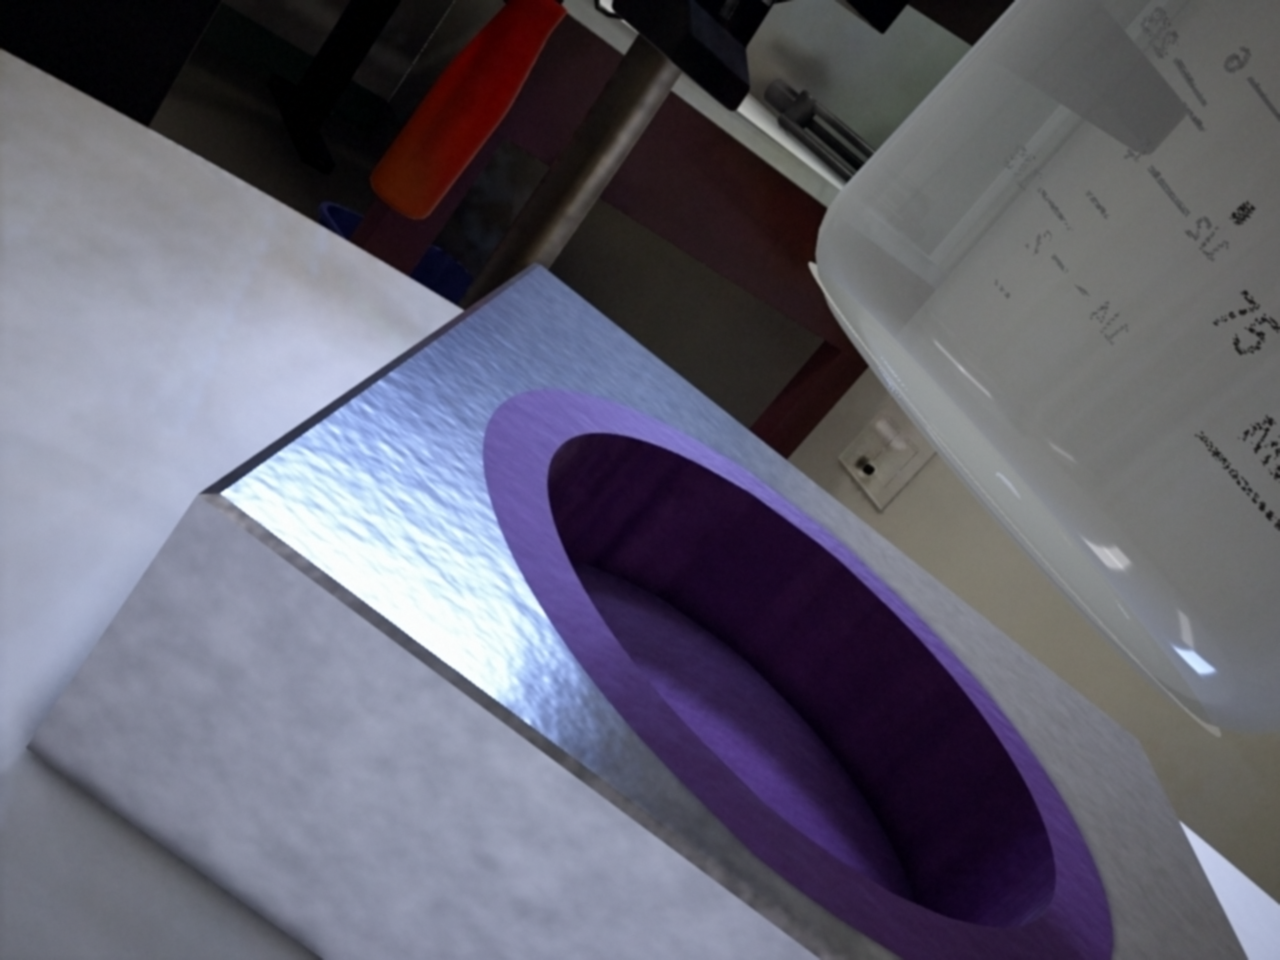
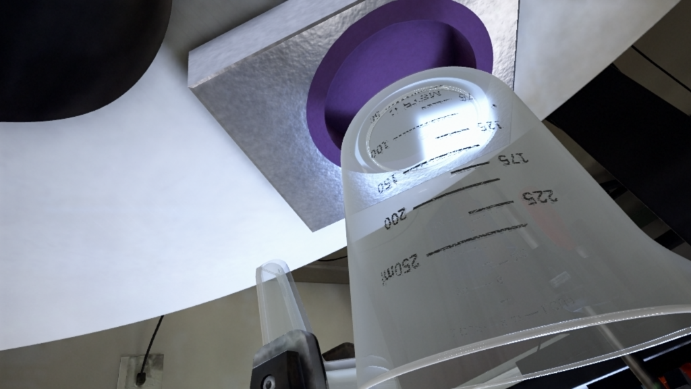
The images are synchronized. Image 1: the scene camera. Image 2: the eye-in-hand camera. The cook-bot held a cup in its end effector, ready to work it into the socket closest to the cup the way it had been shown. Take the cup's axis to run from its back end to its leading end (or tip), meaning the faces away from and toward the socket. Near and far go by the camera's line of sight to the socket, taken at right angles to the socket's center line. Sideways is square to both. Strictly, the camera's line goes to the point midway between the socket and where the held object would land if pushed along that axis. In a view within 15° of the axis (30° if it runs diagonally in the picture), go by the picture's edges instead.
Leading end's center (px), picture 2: (422, 134)
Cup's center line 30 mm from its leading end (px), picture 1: (1245, 297)
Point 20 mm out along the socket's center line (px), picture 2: (419, 129)
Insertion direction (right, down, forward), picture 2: [-0.27, -0.73, 0.63]
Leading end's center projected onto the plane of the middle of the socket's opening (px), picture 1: (819, 678)
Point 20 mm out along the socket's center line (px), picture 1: (927, 525)
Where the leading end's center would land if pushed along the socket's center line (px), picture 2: (396, 95)
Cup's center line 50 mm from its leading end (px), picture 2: (467, 244)
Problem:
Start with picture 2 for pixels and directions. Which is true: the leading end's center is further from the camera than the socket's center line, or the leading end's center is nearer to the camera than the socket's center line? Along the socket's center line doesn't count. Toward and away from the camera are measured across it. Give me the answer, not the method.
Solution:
Nearer
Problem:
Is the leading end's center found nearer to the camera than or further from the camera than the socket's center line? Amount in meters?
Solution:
Nearer, 0.0056 m
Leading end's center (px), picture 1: (998, 493)
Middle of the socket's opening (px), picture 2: (401, 102)
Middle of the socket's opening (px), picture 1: (809, 649)
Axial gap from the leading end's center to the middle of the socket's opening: 0.0285 m
